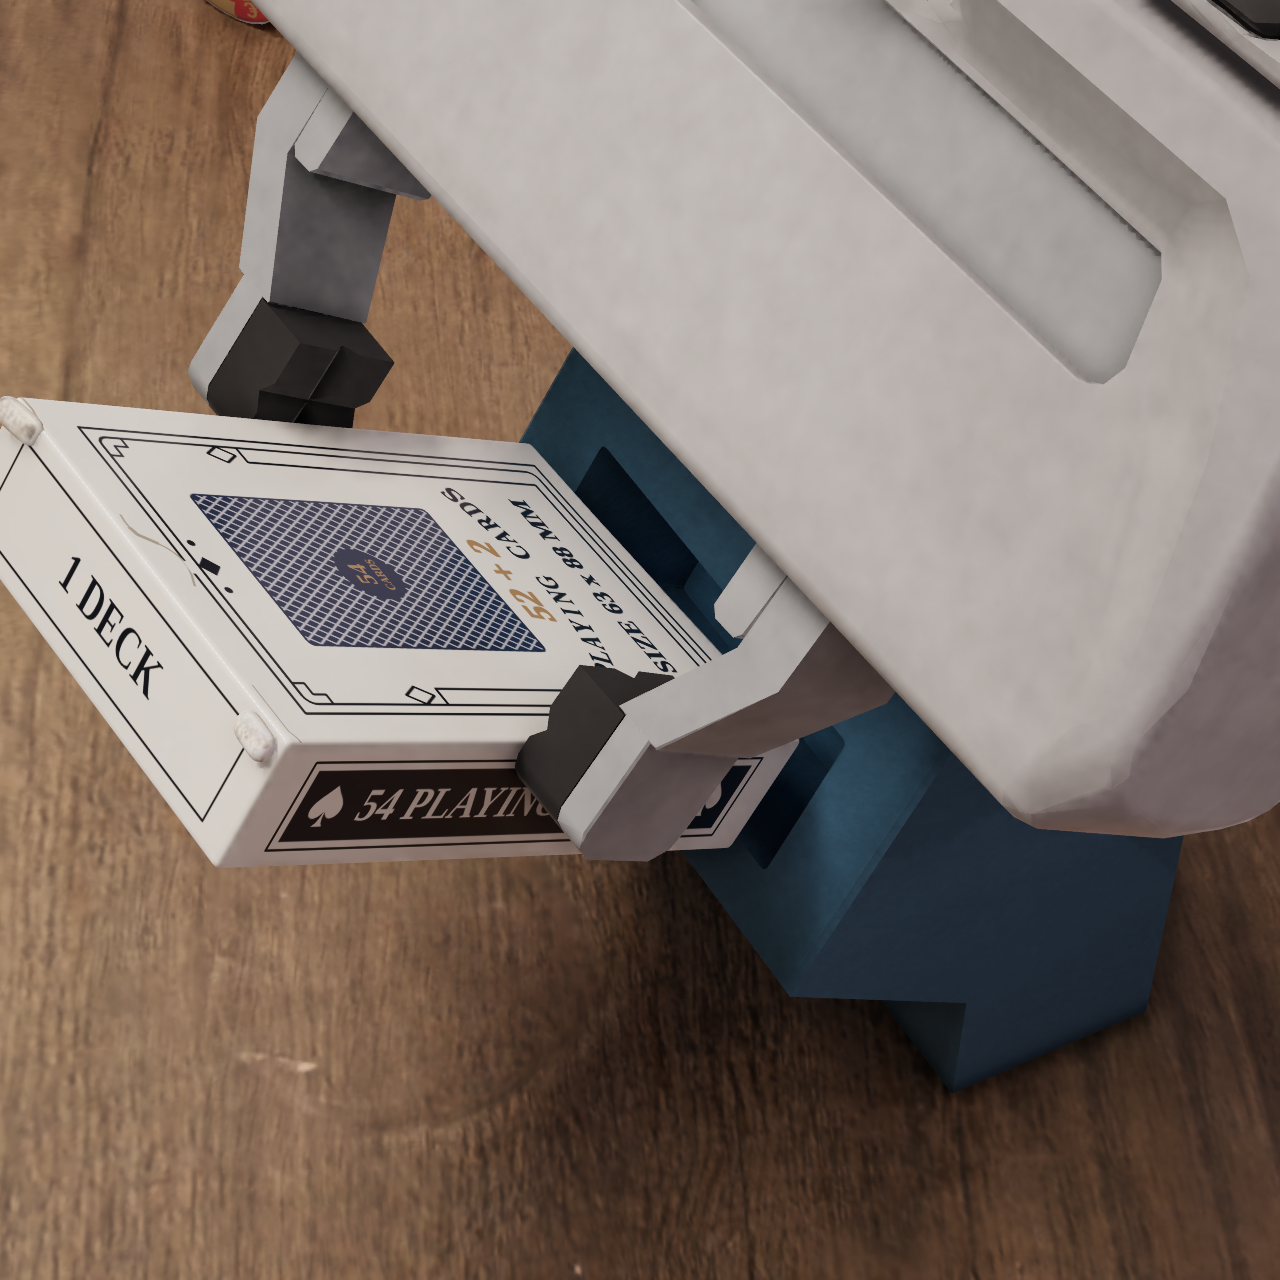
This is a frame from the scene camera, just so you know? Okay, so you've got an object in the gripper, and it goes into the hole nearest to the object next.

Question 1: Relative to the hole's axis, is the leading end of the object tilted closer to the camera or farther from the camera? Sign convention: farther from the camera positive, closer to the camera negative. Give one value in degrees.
7

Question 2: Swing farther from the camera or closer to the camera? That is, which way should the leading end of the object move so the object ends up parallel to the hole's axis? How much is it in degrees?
Closer, 7°
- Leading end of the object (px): (629, 640)
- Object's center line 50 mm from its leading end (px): (360, 632)
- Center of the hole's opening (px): (681, 650)

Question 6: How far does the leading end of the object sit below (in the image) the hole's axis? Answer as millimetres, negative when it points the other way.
-0.4
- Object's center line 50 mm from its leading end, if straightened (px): (333, 602)

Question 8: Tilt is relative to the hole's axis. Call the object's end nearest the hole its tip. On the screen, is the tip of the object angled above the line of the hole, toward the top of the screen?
Yes

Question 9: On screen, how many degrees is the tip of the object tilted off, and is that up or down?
4°, up
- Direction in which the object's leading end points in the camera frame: [0.67, 0.02, 0.75]

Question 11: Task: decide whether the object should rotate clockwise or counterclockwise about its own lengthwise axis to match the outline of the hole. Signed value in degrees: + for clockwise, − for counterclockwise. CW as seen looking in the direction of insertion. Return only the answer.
-1

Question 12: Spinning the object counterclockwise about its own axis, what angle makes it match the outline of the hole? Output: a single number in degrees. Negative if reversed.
1
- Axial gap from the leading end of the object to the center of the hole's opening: 10.2 mm

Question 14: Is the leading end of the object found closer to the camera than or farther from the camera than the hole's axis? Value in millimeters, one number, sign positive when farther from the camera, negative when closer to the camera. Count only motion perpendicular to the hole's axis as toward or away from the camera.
-0.6
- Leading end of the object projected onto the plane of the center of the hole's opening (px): (684, 647)
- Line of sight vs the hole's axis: 48°
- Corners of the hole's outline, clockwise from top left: (603, 443), (847, 743), (764, 871), (531, 566)
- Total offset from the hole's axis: 0.7 mm
